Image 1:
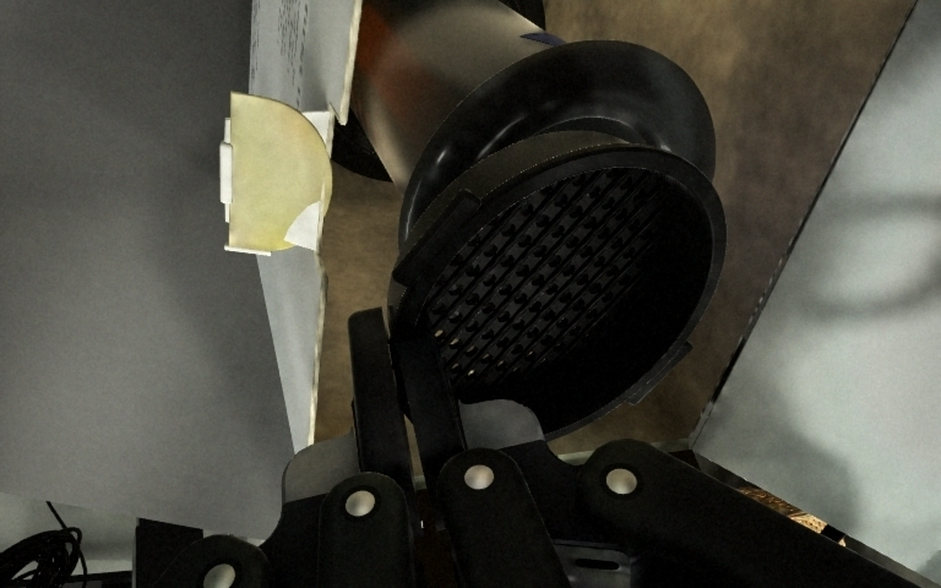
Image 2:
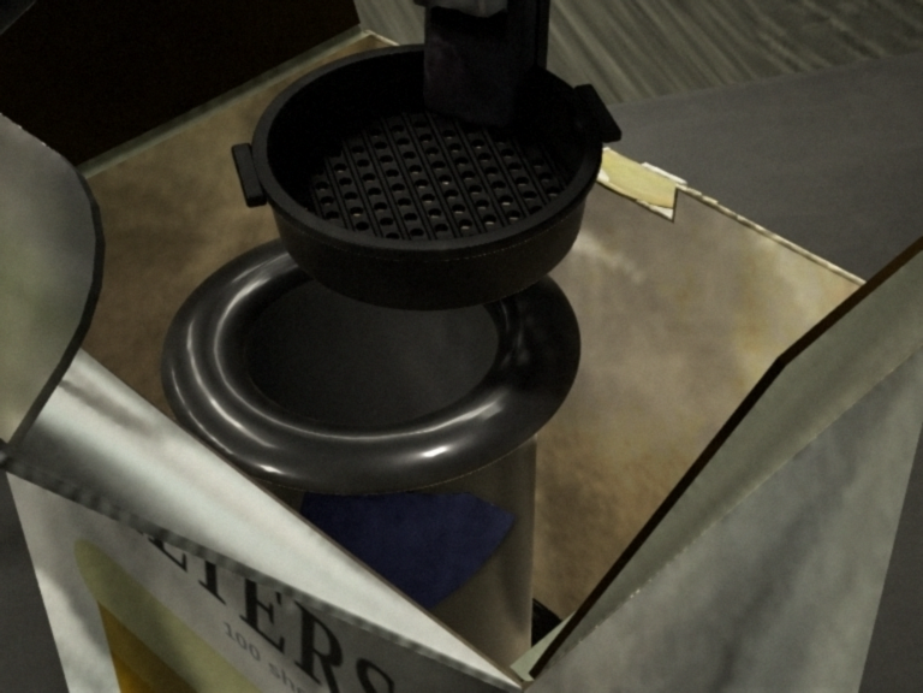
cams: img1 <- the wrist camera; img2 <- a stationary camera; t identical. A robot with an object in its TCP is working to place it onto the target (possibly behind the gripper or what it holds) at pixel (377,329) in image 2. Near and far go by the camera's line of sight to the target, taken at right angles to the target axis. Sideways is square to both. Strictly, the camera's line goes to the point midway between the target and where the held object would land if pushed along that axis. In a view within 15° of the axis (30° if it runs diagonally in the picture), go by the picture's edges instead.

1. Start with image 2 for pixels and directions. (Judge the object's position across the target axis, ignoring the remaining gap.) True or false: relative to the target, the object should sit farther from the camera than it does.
False

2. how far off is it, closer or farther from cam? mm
farther, 14 mm
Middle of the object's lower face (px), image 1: (531, 273)
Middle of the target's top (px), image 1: (570, 218)
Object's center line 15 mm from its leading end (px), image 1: (563, 316)
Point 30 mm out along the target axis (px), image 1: (637, 290)
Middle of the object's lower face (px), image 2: (428, 209)
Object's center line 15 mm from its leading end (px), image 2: (425, 144)
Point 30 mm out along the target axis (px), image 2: (369, 204)
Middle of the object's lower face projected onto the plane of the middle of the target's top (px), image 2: (431, 281)
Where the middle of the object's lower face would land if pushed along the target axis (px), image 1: (498, 230)

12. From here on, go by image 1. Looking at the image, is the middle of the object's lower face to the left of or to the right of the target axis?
Left

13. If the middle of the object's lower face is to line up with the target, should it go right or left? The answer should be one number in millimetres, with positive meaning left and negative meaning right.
-14

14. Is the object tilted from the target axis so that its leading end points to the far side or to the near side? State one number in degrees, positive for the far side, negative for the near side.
-1

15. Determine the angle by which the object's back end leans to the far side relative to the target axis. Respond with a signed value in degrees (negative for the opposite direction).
1
